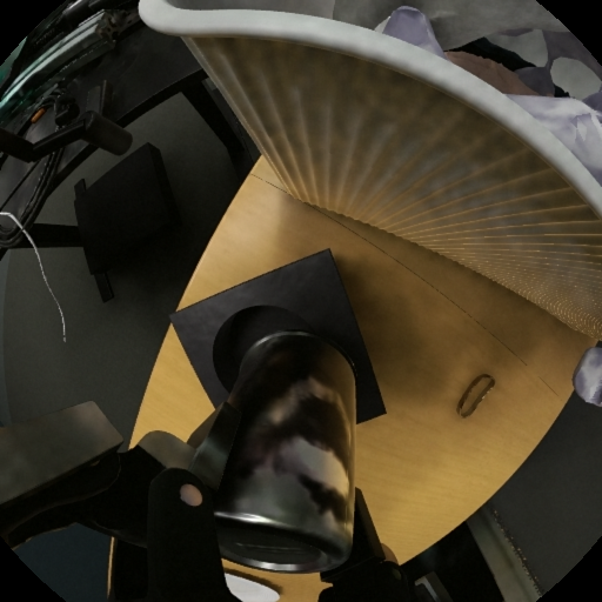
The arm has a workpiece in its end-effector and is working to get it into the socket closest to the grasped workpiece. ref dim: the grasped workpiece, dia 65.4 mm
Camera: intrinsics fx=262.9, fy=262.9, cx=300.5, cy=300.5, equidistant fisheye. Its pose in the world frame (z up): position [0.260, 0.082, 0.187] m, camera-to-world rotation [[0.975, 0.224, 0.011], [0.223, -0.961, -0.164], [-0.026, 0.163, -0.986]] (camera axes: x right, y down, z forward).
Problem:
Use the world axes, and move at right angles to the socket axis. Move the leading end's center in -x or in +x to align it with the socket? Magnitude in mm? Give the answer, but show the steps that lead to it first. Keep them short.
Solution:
Move right ≈ -18.7 mm, along [1.00, 0.01, 0.00]
Move away from the camera ≈ -5.1 mm, along [0.01, -1.00, 0.00]
x: -18.7 × 1.0 + -5.1 × 0.01 = -18.8 mm
Answer: -x, 18.8 mm
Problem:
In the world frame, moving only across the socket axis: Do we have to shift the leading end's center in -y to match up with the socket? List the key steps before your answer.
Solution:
Move right ≈ -18.7 mm, along [1.00, 0.01, 0.00]
Move away from the camera ≈ -5.1 mm, along [0.01, -1.00, 0.00]
y: -18.7 × 0.01 + -5.1 × -1.0 = 4.9 mm
Answer: no
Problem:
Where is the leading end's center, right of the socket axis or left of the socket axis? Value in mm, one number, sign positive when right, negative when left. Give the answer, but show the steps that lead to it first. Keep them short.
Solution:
Leading end at x=297, y=384, socket at x=267, y=363
Gap along the axis ≈ 8.3 mm
Pushed straight in, it lands at x=298, y=378
Its miss has a component of 33.4 px right
Scale that way ≈ 1.78 px/mm
Offset = 33.4 / 1.78 = 18.8 mm
Answer: +18.8
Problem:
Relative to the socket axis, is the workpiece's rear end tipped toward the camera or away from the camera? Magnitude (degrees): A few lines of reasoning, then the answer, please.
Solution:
Leading end at x=297, y=384
50 mm back along its center line: x=283, y=455
If it were straight, that would be at x=292, y=445
The difference has a component of 12.3 px away from the camera
At about 1.89 px/mm, that's 12.3 / 1.89 = 6.5 mm
Its rear end leans asin(6.5 / 50) = 7° that way, so its leading end points toward the camera
Answer: away, 7°
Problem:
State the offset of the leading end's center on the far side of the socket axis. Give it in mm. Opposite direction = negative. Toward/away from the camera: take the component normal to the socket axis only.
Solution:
+5.1
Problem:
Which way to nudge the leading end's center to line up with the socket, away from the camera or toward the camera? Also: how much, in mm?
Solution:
toward, 5.1 mm
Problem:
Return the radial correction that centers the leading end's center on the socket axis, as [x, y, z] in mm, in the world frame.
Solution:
[-18.7, 4.9, 0.0]
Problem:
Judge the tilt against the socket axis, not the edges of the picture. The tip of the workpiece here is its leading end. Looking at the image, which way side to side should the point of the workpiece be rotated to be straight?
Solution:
Left
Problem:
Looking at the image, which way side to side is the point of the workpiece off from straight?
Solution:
Right
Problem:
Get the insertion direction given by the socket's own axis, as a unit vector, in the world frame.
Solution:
[0.00, 0.00, -1.00]
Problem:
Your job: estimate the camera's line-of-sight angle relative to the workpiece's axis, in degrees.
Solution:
35°
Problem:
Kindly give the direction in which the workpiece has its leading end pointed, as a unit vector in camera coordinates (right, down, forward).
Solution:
[0.10, -0.28, 0.96]
